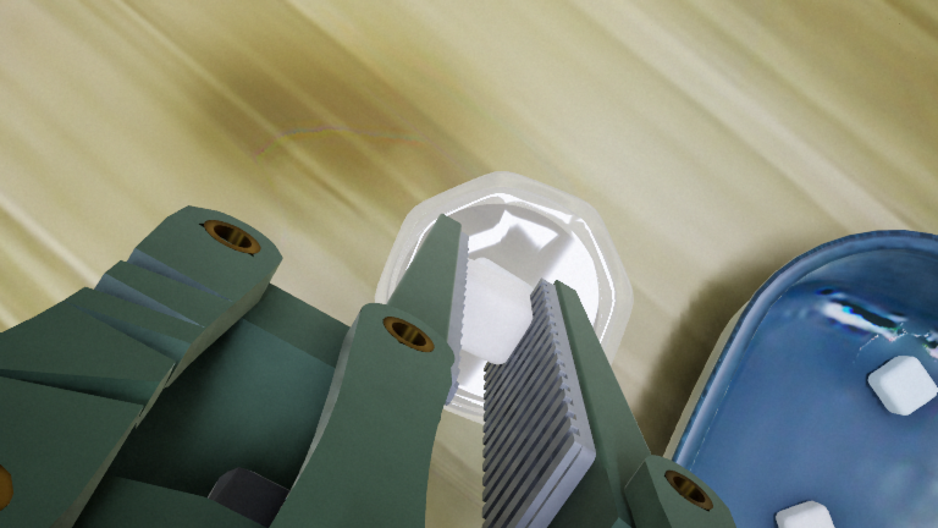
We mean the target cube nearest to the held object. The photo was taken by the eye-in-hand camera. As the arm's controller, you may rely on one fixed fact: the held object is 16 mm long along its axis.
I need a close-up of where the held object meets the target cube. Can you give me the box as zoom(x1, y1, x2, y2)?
zoom(400, 250, 570, 420)
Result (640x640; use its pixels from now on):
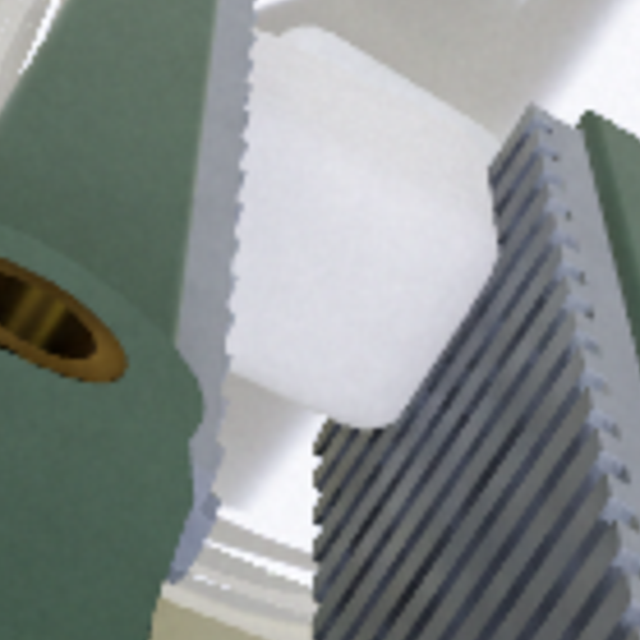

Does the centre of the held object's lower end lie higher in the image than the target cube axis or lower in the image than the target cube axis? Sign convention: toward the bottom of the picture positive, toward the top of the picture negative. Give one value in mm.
-0.3

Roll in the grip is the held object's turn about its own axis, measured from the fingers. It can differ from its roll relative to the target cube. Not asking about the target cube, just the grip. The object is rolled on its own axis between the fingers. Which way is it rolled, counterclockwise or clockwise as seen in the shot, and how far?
Counterclockwise, 3.1°

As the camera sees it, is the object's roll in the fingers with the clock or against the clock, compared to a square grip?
against the clock

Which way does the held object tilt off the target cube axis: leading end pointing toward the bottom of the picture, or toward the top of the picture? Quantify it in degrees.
Up, 20.8°

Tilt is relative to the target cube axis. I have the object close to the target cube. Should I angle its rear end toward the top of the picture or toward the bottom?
Top

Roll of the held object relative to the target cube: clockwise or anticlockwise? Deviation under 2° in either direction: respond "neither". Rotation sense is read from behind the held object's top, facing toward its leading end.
Anticlockwise

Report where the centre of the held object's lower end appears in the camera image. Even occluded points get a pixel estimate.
x=309, y=170

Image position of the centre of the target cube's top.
x=337, y=189

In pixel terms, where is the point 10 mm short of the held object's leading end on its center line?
x=306, y=237

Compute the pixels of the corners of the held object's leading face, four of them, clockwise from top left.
x=229, y=3, x=497, y=138, x=386, y=334, x=122, y=203

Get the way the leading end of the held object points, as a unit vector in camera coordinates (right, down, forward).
[0.03, -0.29, 0.96]

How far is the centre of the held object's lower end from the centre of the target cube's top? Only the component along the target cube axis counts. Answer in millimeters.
Unclear from nearly end-on: probably 13 to 33 mm. A look from the side would help.

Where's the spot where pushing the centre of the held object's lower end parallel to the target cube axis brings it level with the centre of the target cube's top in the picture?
x=305, y=184
